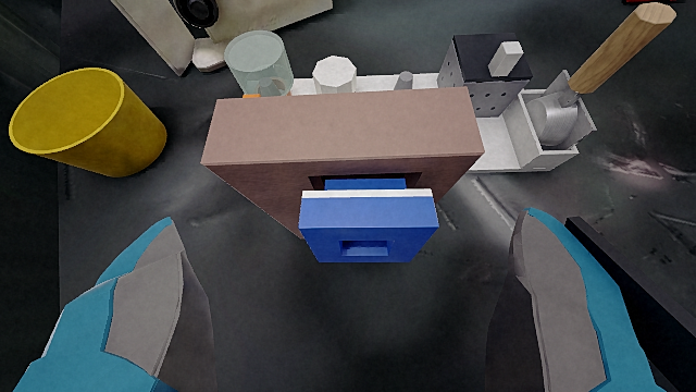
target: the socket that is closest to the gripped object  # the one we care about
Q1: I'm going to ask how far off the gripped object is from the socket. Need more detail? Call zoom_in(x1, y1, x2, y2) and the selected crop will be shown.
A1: zoom_in(190, 70, 480, 360)
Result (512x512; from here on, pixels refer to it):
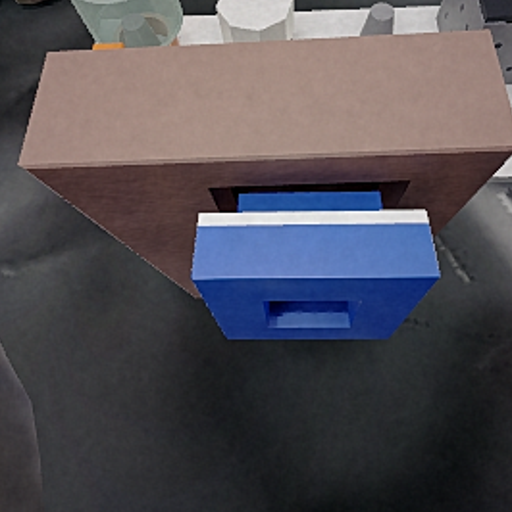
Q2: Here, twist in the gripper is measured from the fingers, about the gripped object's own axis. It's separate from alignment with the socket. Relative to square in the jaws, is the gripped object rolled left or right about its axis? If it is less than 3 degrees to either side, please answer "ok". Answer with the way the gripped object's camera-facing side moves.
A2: ok
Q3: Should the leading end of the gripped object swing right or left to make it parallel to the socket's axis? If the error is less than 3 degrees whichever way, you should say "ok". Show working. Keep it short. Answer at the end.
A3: Leading end at (307, 226)
20 mm back along its center line: (309, 302)
If it were straight, that would be at (310, 305)
The difference has a component of 0.4 px left
At about 4.34 px/mm, that's 0.4 / 4.34 = 0.1 mm
Its tail end leans asin(0.1 / 20) = 0° that way
Final answer: ok
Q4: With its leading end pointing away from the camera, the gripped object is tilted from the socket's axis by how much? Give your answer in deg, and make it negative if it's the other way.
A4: 9
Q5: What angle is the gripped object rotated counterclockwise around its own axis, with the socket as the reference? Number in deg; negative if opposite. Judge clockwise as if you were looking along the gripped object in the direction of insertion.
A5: -1
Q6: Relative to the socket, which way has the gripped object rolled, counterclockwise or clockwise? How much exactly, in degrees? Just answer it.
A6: 1 degree clockwise
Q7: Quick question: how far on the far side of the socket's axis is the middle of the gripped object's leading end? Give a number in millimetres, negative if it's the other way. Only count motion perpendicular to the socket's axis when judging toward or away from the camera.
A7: -7.2
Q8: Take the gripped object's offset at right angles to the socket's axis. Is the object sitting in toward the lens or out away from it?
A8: in
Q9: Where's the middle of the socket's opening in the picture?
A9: (306, 221)
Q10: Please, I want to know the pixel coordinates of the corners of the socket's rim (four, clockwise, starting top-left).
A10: (207, 187), (411, 180), (375, 244), (237, 248)
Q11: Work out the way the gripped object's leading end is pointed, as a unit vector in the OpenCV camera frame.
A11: [0.00, -0.86, 0.50]
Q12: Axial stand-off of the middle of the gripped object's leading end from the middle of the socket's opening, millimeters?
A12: 4.3 mm
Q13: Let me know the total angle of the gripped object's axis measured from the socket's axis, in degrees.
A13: 9
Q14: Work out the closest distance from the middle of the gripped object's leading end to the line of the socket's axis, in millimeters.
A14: 7.2
